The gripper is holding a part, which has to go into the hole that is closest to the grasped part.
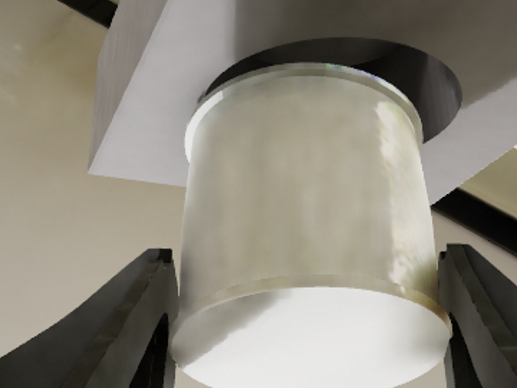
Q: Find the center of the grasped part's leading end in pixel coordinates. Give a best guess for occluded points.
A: [304, 141]
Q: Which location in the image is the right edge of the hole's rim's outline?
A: [461, 104]
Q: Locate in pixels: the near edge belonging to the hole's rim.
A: [330, 37]
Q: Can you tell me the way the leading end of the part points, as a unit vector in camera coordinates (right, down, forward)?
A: [-0.03, -0.79, 0.62]
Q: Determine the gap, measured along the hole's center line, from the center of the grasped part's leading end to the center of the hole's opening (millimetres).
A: 4.4 mm
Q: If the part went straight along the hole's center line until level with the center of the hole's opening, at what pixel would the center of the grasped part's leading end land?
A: [303, 122]
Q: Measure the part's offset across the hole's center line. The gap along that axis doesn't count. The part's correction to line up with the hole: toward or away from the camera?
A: Toward
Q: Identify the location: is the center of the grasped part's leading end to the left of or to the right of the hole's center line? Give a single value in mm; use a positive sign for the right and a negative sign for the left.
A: -6.1
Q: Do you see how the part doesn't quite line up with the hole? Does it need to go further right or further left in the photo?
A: It needs to go further right.
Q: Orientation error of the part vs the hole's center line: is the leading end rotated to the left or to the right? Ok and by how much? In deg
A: 0 deg
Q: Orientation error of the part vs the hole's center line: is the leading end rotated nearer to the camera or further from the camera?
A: further
